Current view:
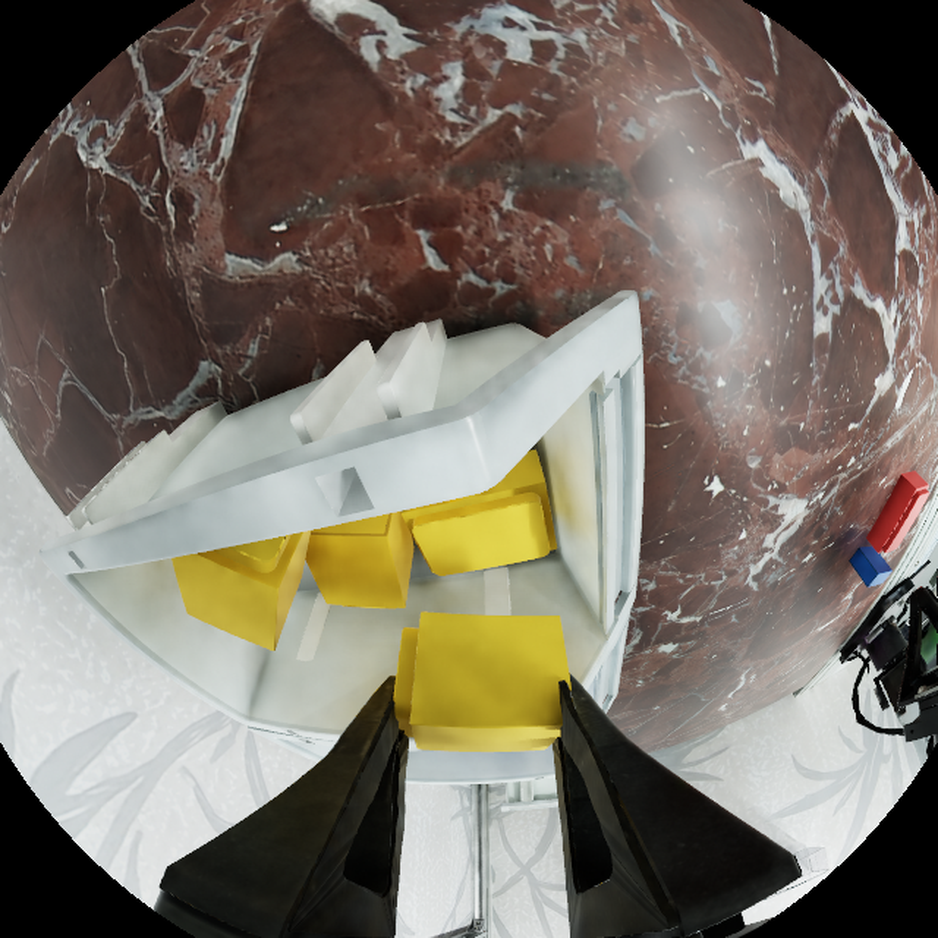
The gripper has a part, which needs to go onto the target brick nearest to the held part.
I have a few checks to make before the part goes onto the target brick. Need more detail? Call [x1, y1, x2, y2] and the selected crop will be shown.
[260, 440, 630, 810]
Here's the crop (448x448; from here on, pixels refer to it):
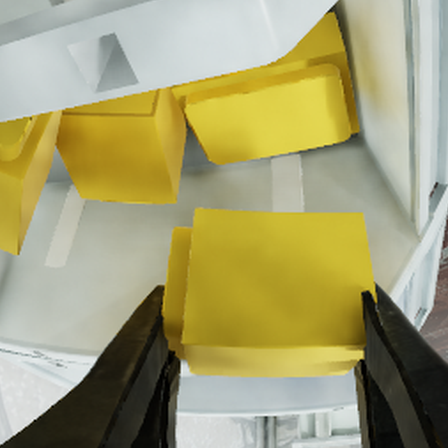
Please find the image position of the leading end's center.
(273, 243)
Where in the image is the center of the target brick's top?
(270, 125)
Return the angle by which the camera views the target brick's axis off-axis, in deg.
46
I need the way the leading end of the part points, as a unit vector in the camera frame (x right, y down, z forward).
[0.01, -0.59, 0.81]
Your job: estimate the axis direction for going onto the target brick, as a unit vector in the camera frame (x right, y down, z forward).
[0.00, -0.57, 0.82]
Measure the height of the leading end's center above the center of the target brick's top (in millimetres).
29.6
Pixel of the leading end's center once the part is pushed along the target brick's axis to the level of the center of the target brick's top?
(270, 155)
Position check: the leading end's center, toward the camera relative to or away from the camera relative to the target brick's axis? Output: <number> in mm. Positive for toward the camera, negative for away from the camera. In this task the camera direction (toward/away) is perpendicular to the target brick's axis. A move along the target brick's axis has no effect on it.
-13.0
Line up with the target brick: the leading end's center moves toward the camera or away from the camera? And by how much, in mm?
13.0 mm toward
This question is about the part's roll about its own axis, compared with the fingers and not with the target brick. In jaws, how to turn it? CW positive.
-6°
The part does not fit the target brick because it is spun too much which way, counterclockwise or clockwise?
clockwise
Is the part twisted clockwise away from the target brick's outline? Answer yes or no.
Yes
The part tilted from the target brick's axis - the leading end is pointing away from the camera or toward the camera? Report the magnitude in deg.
1 degree toward
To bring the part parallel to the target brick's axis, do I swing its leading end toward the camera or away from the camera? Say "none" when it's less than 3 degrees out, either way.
none
